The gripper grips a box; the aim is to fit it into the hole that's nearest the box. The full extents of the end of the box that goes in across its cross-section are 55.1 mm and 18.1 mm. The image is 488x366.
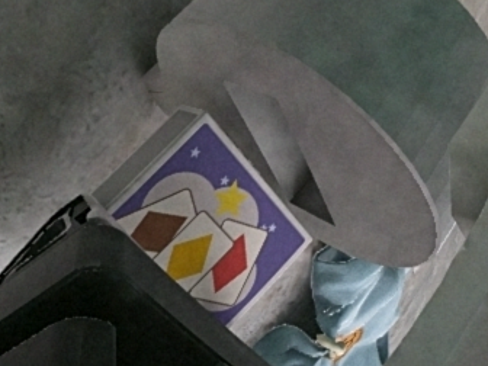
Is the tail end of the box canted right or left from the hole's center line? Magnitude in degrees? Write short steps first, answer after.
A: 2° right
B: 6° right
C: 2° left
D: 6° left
Leading end at (250, 173)
30 mm back along its center line: (178, 246)
If it were straight, that would be at (181, 249)
The difference has a component of 3.6 px left
At about 3.5 px/mm, that's 3.6 / 3.5 = 1.0 mm
Its tail end leans asin(1.0 / 30) = 2° that way, so its leading end points right
=> C

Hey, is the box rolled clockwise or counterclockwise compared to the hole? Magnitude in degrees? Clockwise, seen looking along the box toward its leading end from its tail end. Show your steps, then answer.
Across its leading end, its midline runs from (194, 105) to (299, 230)
Matched to the hole, that would run from (211, 113) to (281, 219)
So it's rolled about 19° counterclockwise
=> counterclockwise, 19°

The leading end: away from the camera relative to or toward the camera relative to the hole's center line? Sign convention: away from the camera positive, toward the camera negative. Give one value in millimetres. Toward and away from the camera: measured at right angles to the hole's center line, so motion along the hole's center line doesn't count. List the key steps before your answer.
Leading end at (250, 173), hole at (284, 159)
Gap along the axis ≈ 4.9 mm
Pushed straight in, it lands at (261, 161)
Its miss has a component of 15.9 px away from the camera
Scale that way ≈ 1.14 px/mm
Offset = 15.9 / 1.14 = 13.9 mm
=> 13.9

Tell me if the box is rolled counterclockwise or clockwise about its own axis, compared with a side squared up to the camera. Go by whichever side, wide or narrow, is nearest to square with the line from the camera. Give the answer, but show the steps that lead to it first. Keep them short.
Across its leading end, its midline runs from (194, 105) to (299, 230)
Square to the camera, that would run from (183, 110) to (318, 235)
So it's rolled about 29° clockwise
=> clockwise

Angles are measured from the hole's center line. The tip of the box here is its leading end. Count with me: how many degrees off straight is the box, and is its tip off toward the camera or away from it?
4 degrees, toward the camera.

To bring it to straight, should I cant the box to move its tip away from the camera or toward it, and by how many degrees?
Tip away from the camera, 4°

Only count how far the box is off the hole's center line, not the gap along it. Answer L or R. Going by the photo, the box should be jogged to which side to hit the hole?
R

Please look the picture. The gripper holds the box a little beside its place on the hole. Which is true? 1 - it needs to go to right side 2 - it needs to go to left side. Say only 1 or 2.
1
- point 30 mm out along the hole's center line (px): (211, 243)
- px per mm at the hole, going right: 3.7
